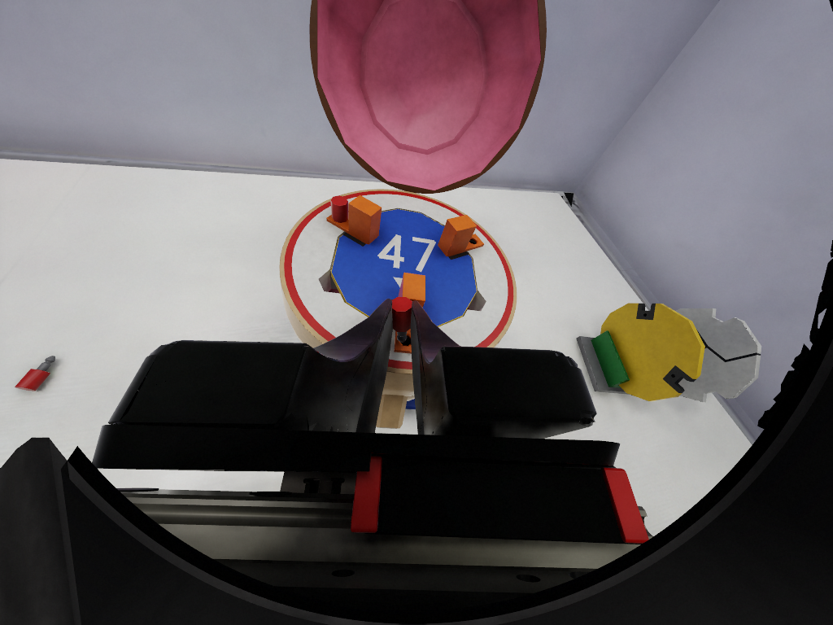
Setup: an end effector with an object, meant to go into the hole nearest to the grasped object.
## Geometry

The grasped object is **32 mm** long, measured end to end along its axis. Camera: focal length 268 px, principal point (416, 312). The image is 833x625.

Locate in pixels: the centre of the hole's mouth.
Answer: (405, 339)

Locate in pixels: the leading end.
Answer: (402, 341)

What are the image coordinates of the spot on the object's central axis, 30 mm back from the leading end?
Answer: (401, 305)

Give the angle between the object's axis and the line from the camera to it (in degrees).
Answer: 41°

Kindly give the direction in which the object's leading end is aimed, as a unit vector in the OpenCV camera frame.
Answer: [-0.03, 0.73, 0.68]

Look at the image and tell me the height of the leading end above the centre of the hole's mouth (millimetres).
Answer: 3.3 mm

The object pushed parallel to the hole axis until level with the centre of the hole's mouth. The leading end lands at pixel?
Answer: (401, 344)

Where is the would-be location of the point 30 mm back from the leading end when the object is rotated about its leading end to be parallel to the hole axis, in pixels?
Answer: (410, 316)

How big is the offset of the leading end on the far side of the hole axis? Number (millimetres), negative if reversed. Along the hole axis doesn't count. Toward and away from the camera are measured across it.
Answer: -4.0

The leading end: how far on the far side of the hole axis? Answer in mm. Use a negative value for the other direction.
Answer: -4.0

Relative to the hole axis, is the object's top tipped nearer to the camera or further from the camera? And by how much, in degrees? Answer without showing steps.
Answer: further, 11°

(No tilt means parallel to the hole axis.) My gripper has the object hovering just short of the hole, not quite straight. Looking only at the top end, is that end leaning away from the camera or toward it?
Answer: Away from the camera.

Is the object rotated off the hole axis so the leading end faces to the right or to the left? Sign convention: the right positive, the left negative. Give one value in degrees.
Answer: +14

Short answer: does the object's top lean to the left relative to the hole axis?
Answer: yes

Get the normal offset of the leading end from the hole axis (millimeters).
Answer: 4.4 mm
